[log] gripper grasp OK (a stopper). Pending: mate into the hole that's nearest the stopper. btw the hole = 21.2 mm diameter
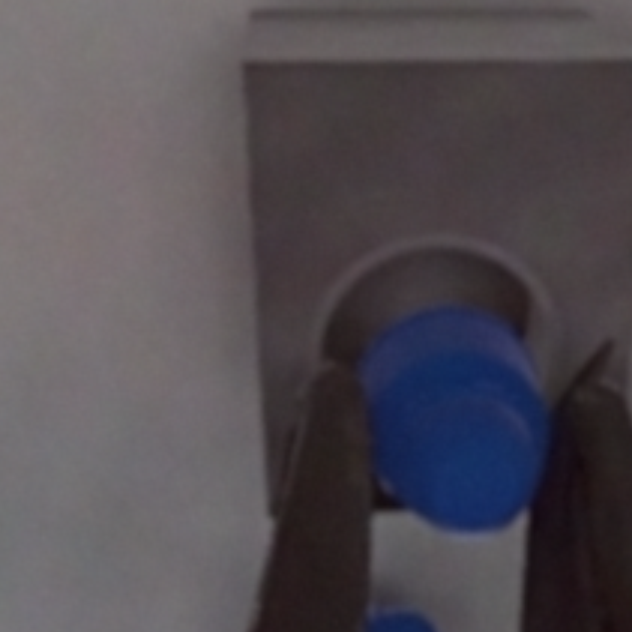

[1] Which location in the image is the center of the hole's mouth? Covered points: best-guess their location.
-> (436, 358)
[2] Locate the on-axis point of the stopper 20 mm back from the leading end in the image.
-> (475, 493)
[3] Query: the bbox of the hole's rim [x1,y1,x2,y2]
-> [320, 246, 551, 461]
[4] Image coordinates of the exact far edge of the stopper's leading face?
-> (467, 473)
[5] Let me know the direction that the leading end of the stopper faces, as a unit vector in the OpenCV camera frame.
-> [-0.12, -0.41, 0.90]
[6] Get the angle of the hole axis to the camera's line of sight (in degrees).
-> 22 deg
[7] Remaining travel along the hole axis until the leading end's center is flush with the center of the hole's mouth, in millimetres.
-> 4.1 mm
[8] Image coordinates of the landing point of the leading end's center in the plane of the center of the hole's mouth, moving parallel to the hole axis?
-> (441, 376)
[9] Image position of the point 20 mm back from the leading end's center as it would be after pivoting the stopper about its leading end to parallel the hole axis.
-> (474, 496)
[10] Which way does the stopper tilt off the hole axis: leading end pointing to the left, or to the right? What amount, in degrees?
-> left, 1 deg
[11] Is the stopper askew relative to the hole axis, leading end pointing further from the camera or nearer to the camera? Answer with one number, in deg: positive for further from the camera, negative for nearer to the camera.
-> 1
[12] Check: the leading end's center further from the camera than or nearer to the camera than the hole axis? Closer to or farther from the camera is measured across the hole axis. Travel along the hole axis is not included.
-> further
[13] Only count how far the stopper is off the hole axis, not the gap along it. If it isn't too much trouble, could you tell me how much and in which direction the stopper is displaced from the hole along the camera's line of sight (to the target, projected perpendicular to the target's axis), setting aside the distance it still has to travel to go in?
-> 1.9 mm away from the camera
